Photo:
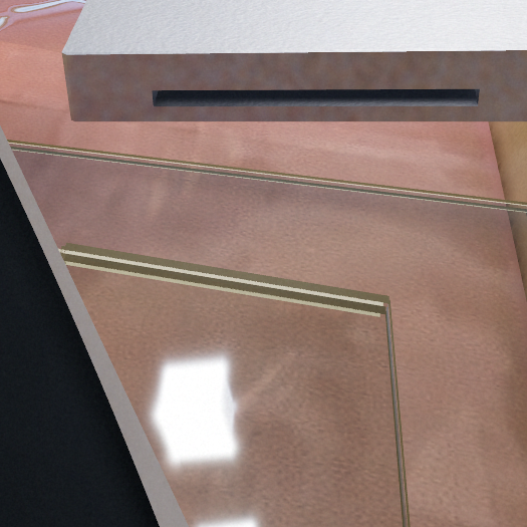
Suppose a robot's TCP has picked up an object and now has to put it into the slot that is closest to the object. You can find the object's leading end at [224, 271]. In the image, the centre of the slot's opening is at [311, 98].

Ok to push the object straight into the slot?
No. Twist the object 10° anticlockwise, as seen from its rear end. Shift the object 10 mm to the right and 16 mm toward the viewer. Then guide it straight in.

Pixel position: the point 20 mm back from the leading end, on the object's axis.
[214, 356]

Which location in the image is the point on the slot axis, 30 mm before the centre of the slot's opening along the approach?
[302, 196]

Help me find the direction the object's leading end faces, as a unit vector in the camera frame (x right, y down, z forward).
[0.12, -0.65, 0.75]

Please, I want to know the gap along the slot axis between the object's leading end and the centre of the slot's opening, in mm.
28

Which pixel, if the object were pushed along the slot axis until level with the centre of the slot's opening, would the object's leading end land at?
[240, 176]

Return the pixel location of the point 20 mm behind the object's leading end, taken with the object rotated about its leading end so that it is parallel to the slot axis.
[209, 355]
